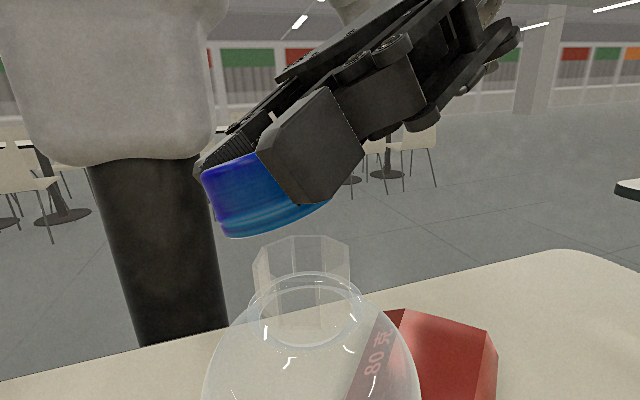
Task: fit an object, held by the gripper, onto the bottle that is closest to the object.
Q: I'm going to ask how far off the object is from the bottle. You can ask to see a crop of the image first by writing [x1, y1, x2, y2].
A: [160, 110, 390, 340]
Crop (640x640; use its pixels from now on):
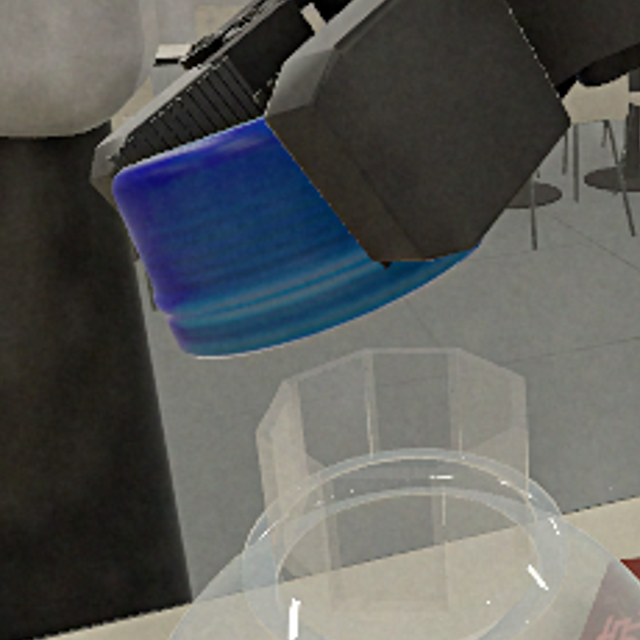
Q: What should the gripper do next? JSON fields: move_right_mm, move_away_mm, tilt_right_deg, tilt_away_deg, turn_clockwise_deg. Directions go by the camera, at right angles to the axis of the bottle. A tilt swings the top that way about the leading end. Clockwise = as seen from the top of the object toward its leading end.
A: {"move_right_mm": 4.8, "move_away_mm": -6.4, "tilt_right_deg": 16, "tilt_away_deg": -6, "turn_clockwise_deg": 0}
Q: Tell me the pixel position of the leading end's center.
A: [335, 282]
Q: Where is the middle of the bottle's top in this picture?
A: [396, 403]
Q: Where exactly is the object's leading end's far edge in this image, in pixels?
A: [341, 248]
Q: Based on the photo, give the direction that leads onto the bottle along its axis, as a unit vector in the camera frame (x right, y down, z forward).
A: [0.05, 0.95, 0.32]
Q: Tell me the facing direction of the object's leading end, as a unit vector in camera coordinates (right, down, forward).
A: [0.33, 0.91, 0.23]
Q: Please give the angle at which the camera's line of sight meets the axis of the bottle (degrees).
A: 61°
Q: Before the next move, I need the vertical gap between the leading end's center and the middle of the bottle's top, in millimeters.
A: 10 mm
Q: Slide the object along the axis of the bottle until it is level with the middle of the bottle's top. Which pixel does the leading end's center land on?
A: [344, 377]
